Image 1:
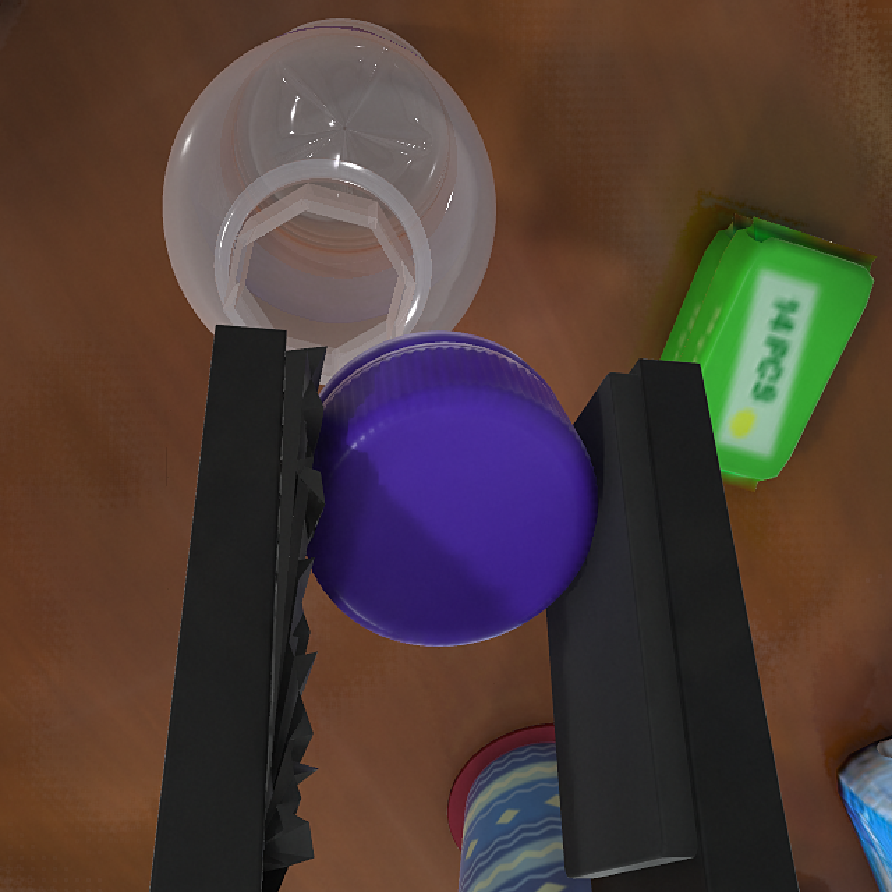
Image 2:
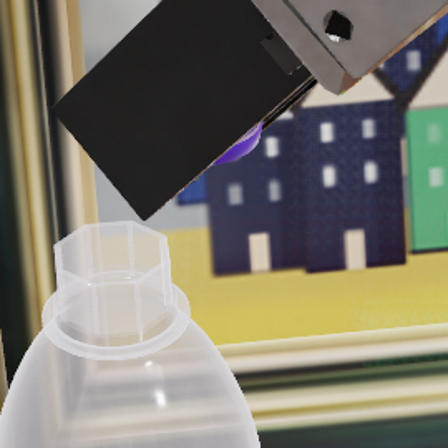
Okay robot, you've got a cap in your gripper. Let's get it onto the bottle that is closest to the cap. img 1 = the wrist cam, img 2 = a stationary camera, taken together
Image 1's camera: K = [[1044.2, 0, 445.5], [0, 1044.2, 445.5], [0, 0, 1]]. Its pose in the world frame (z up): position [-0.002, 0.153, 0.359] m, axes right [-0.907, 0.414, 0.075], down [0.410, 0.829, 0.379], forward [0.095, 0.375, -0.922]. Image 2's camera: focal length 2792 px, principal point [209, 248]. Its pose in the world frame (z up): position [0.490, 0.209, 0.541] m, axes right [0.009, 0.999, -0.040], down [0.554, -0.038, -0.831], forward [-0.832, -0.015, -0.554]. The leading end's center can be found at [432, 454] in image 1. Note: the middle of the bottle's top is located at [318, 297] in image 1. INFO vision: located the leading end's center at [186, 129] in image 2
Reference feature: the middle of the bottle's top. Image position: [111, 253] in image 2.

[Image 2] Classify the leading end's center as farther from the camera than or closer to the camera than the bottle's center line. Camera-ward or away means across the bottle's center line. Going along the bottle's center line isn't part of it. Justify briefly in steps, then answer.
Image 2: leading end at [186, 129], bottle at [111, 253]
Image 1: leading end at [432, 454], bottle at [318, 297]
Let g be the gap along the axis, d the offset away from image 2's camera, and s the offset to the right in image 2
s ≈ 16.6 mm
In image 2 it looks 23.6 mm out along the axis: 0.83 g + 0.55 d - 0.01 s = 23.6
In image 1 it looks 15.0 mm across the axis (right is positive): 0.79 d + 0.61 s = 15.0
Solving: g = 24.5 mm, d = 6.2 mm
Answer: Farther
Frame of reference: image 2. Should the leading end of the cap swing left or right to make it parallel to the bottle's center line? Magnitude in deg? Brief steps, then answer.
Leading end at [186, 129]
10 mm back along its center line: [189, 85]
If it were straight, that would be at [184, 86]
The difference has a component of 5.2 px right
At about 5.04 px/mm, that's 5.2 / 5.04 = 1.0 mm
Its rear end leans asin(1.0 / 10) = 6° that way, so its leading end points left
Answer: Right, 6 degrees
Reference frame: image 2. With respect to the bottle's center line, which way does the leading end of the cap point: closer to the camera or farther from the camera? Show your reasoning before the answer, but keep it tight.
If it were straight, the cap would be seen about 59° from end-on
It's seen about 61° from end-on
Its rear end leans 61 - 59 = 2° farther from the camera, so its leading end points closer to the camera
Answer: Closer
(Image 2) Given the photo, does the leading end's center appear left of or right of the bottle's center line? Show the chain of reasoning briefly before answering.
Leading end at [186, 129], bottle at [111, 253]
Gap along the axis ≈ 24.5 mm
Pushed straight on, it lands at [192, 231]
Its miss has a component of 81.5 px right
Scale that way ≈ 4.9 px/mm
Offset = 81.5 / 4.9 = 16.6 mm
Answer: Right
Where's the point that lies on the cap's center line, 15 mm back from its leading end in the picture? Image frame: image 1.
[453, 523]
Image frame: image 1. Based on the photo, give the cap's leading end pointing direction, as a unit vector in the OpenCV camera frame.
[-0.15, -0.45, 0.88]
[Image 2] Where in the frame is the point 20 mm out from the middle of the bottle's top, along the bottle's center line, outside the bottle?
[105, 169]
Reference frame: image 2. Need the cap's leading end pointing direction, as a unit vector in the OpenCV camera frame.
[-0.06, 0.85, 0.52]
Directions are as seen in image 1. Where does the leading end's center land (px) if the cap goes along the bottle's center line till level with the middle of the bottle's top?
[420, 383]
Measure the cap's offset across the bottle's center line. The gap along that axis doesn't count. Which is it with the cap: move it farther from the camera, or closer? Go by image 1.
Move it closer to the camera, 12.1 mm.
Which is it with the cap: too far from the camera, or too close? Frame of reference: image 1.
Too far from the camera, 12.1 mm.
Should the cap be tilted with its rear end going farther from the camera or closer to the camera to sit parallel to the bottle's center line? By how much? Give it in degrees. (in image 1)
Closer, 4 degrees
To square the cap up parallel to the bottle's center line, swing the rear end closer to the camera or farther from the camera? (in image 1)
Closer
